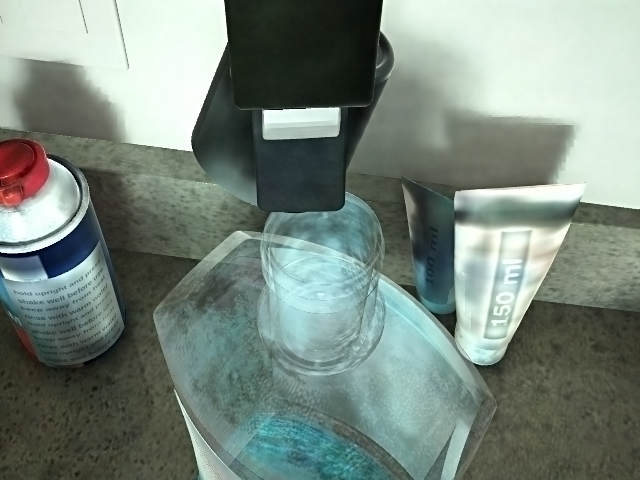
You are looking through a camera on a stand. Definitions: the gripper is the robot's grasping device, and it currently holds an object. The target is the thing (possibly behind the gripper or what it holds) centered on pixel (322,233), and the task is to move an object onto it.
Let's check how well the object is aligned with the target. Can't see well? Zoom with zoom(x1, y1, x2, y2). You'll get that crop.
zoom(150, 50, 480, 380)
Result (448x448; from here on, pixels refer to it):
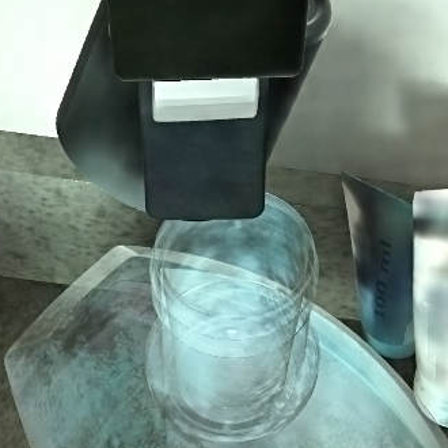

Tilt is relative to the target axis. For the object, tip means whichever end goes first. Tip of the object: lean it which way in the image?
Right

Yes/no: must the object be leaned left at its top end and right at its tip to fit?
yes

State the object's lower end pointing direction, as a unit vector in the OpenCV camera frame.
[-0.36, 0.73, 0.58]

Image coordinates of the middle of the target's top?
[233, 249]

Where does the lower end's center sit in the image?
[157, 151]

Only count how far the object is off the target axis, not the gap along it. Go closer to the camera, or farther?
Closer.

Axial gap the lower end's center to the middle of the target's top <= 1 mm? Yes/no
no

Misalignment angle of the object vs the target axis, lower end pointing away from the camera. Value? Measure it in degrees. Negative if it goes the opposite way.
-14

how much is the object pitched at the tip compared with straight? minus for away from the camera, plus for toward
+14°

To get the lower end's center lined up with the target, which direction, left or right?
right

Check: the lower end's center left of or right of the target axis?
left
